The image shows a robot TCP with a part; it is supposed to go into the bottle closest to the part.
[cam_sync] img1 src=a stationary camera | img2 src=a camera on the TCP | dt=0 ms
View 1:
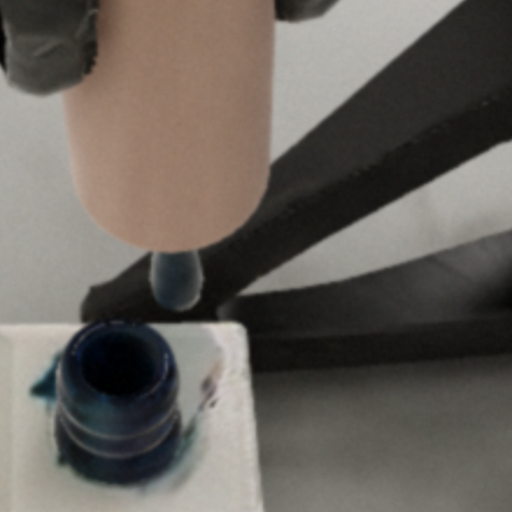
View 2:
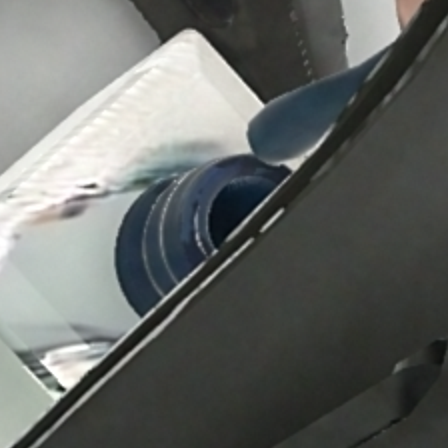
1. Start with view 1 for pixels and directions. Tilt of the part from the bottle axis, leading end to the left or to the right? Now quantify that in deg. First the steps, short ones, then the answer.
Leading end at [177, 294]
30 mm back along its center line: [169, 131]
If it were straight, that would be at [194, 64]
The difference has a component of 22.3 px to the left
At about 13.05 px/mm, that's 22.3 / 13.05 = 1.7 mm
Its rear end leans asin(1.7 / 30) = 3° that way, so its leading end points to the right
=> right, 3 degrees

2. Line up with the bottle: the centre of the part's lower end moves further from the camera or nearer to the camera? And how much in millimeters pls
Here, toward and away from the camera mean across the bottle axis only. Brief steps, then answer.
View 1: leading end at [177, 294], bottle at [118, 360]
View 2: leading end at [262, 142], bottle at [256, 221]
Let g be the gap along the axis, d the offset away from view 1's camera, and s the offset to the right in view 1
s ≈ 5.5 mm
In view 1 it looks 6.2 mm out along the axis: 0.56 g + 0.83 d - 0.03 s = 6.2
In view 2 it looks 2.8 mm out along the axis: 0.45 g - 0.87 d - 0.22 s = 2.8
Solving: g = 10.3 mm, d = 0.7 mm
=> nearer, 0.7 mm

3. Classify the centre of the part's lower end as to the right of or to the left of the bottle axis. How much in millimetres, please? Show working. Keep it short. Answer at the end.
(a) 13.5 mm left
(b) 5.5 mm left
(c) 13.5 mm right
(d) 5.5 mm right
Leading end at [177, 294], bottle at [118, 360]
Gap along the axis ≈ 10.3 mm
Pushed straight in, it lands at [173, 356]
Its miss has a component of 55.4 px to the right
Scale that way ≈ 10.16 px/mm
Offset = 55.4 / 10.16 = 5.5 mm
=> d

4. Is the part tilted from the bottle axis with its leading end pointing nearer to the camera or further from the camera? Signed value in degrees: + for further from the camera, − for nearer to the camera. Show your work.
If it were straight, the part would be seen about 37° from end-on
It's seen about 24° from end-on
Its rear end leans 37 - 24 = 13° nearer to the camera, so its leading end points further from the camera
=> +13
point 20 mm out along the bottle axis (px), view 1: [119, 231]
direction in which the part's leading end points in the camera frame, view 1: [-0.14, 0.44, 0.89]
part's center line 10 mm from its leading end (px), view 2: [345, 96]
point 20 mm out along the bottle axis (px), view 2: [372, 160]
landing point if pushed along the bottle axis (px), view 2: [207, 174]

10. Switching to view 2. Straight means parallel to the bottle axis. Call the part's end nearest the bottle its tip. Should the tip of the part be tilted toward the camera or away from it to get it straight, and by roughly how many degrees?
Away from the camera, 13°

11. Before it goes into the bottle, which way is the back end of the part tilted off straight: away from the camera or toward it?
The back end is tilted 13° away from the camera.
